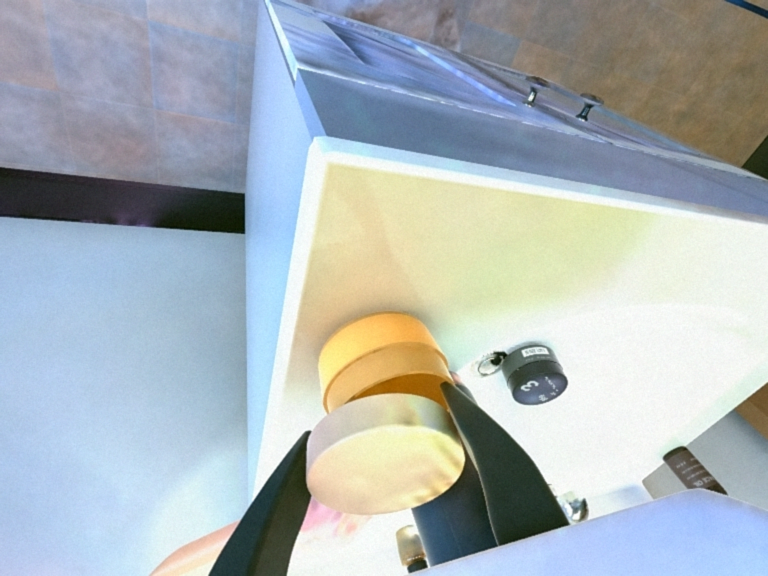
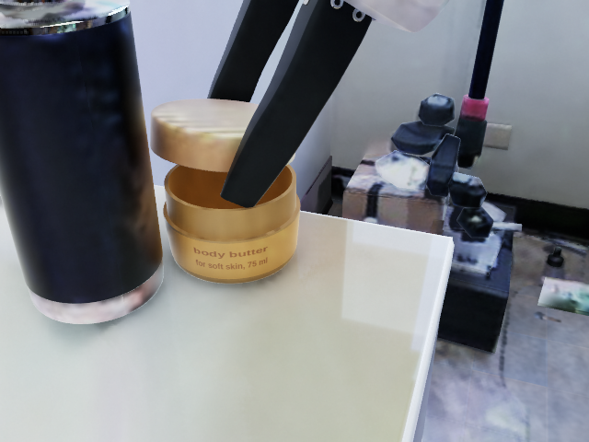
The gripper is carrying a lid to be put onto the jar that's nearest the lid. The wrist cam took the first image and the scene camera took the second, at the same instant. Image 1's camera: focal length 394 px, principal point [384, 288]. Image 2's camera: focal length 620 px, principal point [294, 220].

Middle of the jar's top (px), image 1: [396, 413]
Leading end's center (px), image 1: [382, 442]
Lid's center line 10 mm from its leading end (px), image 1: [385, 461]
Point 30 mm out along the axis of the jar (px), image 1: [417, 470]
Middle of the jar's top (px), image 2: [230, 177]
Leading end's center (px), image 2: [223, 149]
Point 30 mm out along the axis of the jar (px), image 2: [227, 121]
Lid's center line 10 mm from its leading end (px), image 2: [224, 129]
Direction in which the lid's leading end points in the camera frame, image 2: [-0.11, 0.92, 0.39]
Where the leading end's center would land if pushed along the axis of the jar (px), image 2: [224, 167]
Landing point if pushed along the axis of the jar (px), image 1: [376, 423]
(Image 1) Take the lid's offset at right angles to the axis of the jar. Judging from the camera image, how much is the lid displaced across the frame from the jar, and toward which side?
11 mm toward the left
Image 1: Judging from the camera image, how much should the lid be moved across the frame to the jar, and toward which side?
11 mm toward the right
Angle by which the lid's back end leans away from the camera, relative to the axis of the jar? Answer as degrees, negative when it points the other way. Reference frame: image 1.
-7
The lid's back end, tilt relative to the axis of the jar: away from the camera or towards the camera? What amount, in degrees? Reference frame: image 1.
7 deg towards
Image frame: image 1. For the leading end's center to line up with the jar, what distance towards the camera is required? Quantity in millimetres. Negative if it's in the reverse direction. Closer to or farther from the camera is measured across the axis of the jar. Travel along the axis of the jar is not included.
3
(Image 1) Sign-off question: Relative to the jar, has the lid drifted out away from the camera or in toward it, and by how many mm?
Out away from the camera, 3 mm
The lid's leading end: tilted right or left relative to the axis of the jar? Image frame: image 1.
Right
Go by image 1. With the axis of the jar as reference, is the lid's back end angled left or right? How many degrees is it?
8 deg left
